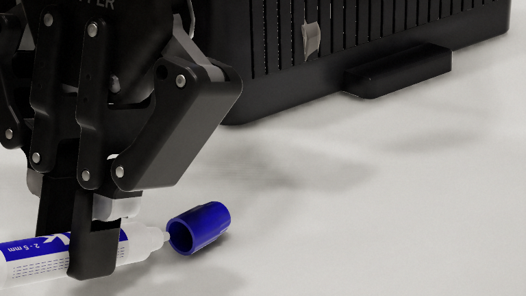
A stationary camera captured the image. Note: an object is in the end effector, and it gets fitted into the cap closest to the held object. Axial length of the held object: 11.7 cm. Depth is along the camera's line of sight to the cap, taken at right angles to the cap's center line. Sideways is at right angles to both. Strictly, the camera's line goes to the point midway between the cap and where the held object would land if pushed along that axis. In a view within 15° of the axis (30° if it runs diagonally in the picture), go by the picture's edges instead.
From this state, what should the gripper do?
Tilt the object's rear end 13° down in the image and 9° away from the camera, pivoting on its leading end. Move the object 3.3 mm down in the image. Then guide it straight in.
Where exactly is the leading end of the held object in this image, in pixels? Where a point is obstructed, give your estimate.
[166, 236]
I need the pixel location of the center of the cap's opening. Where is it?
[180, 236]
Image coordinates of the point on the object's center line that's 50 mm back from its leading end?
[84, 250]
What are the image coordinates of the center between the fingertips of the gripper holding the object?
[74, 267]
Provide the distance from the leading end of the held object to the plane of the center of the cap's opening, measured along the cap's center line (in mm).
6.6 mm
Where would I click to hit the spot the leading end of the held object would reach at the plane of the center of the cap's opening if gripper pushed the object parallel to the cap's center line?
[177, 230]
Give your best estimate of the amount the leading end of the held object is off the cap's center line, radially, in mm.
3.3 mm
